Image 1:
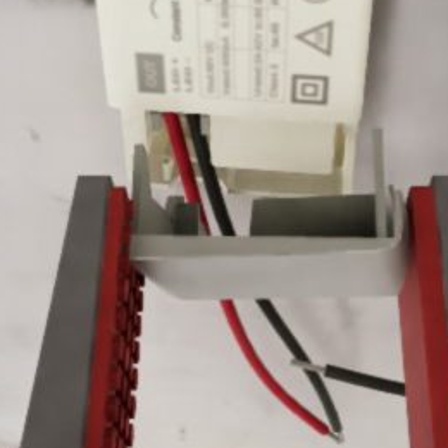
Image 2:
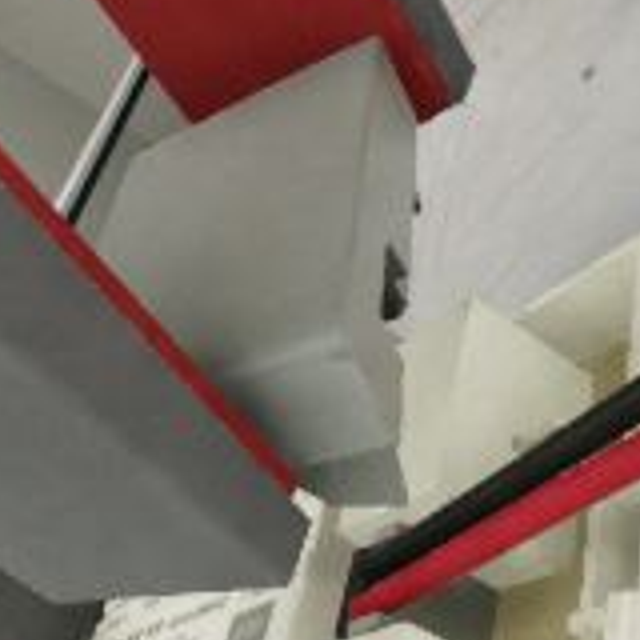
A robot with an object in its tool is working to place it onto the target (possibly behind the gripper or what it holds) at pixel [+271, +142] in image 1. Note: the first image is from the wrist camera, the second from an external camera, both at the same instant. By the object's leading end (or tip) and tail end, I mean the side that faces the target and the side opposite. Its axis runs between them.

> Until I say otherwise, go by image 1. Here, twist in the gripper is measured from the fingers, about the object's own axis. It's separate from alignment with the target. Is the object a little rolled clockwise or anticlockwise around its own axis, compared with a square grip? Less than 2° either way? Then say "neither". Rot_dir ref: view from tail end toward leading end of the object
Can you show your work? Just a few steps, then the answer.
Across its leading end, its midline runs from x=157, y=170 to x=389, y=157
Square in the fingers, that would run from x=152, y=161 to x=389, y=166
So it's rolled about 12° anticlockwise
=> anticlockwise
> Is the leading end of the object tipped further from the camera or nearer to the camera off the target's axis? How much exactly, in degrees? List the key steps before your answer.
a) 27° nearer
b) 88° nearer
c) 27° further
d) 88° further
If it were straight, the object would be seen about 42° from end-on
It's seen about 69° from end-on
Its tail end leans 69 - 42 = 27° further from the camera, so its leading end points nearer to the camera
=> a
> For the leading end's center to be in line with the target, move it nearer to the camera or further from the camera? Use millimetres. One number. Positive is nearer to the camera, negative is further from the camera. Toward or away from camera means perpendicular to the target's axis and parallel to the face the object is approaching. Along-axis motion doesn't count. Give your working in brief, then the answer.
Image 1: leading end at x=269, y=163, target at x=271, y=142
Image 2: leading end at x=299, y=376, target at x=404, y=413
Let g be the gap along the axis, d the offset away from image 1's camera, and s the offset to the right in image 1
s ≈ 0.1 mm
In image 1 it looks 3.2 mm out along the axis: 0.66 g + 0.76 d = 3.2
In image 2 it looks 9.2 mm out along the axis: 0.91 g - 0.34 d + 0.25 s = 9.2
Solving: g = 8.8 mm, d = -3.4 mm
=> -3.4
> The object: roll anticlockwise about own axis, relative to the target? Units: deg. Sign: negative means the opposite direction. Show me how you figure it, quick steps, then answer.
Across its leading end, its midline runs from x=157, y=170 to x=389, y=157
Matched to the target, that would run from x=152, y=162 to x=389, y=165
So it's rolled about 11° anticlockwise
=> 11
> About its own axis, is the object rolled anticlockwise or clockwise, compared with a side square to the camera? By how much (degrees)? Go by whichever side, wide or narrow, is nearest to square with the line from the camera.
anticlockwise, 12°
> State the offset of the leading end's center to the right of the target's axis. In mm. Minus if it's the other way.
0.1
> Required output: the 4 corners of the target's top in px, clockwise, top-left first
x=208, y=107, x=337, y=115, x=332, y=176, x=210, y=167
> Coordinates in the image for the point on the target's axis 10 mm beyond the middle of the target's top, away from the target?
x=266, y=185
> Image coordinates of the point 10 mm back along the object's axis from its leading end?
x=268, y=228
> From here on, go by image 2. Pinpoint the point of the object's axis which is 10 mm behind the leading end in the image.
x=242, y=292
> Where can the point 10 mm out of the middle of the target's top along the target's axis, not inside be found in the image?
x=309, y=355
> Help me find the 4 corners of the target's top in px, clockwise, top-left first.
x=380, y=356, x=475, y=290, x=434, y=487, x=334, y=534
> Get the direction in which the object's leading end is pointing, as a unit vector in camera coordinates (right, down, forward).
[0.55, 0.61, 0.57]
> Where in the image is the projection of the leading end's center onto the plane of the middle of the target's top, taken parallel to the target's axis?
x=380, y=424
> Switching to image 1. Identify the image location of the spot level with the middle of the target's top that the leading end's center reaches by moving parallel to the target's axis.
x=274, y=126
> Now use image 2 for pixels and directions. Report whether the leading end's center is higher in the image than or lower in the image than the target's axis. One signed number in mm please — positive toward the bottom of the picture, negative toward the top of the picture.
1.9
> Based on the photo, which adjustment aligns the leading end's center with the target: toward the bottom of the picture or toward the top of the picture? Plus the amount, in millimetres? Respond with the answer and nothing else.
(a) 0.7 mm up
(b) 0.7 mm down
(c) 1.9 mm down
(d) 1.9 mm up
d
